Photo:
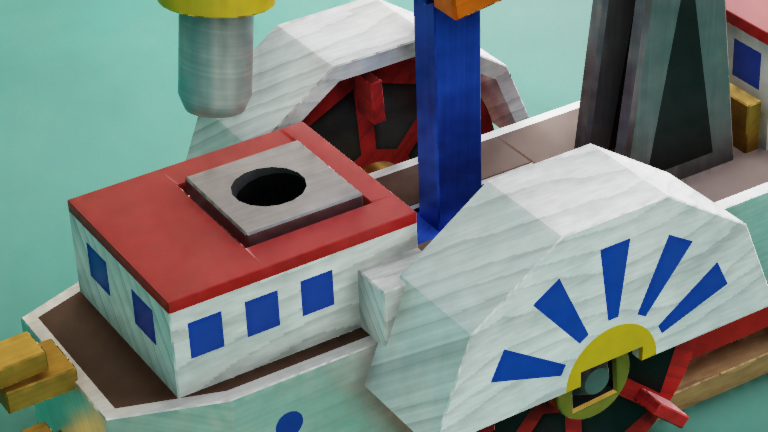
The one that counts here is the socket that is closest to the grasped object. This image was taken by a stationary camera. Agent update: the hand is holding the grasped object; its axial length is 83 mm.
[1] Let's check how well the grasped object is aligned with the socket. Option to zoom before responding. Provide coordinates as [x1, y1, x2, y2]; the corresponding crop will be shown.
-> [50, 0, 440, 390]
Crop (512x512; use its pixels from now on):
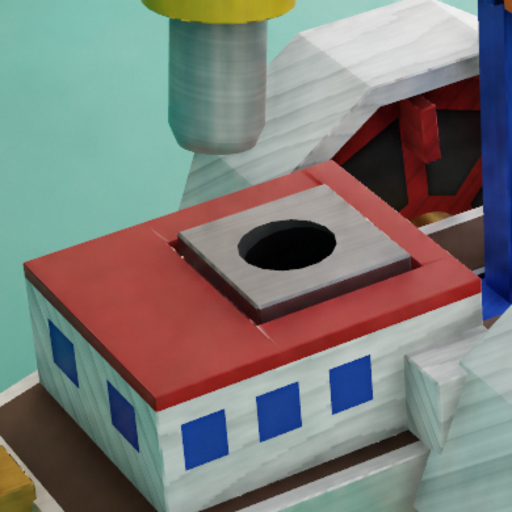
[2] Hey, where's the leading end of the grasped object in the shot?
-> (216, 141)
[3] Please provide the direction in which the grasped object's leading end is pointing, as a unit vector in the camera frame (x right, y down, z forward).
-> [-0.05, 0.92, 0.38]
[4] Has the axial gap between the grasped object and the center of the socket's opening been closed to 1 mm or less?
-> No
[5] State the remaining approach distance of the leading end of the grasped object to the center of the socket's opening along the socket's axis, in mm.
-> 19.8 mm
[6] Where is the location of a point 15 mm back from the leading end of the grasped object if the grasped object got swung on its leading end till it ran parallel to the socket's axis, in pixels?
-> (207, 48)
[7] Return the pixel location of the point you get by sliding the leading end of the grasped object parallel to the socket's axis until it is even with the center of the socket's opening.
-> (227, 258)
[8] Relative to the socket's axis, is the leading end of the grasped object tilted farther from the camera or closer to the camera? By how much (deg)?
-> 9 degrees closer
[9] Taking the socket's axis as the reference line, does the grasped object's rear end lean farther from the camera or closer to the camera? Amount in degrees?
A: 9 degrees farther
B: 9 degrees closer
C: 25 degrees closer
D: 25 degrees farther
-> A
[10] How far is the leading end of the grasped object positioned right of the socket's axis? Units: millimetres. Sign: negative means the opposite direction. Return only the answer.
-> -9.0
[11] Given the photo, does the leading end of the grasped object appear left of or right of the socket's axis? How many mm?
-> 9.0 mm left
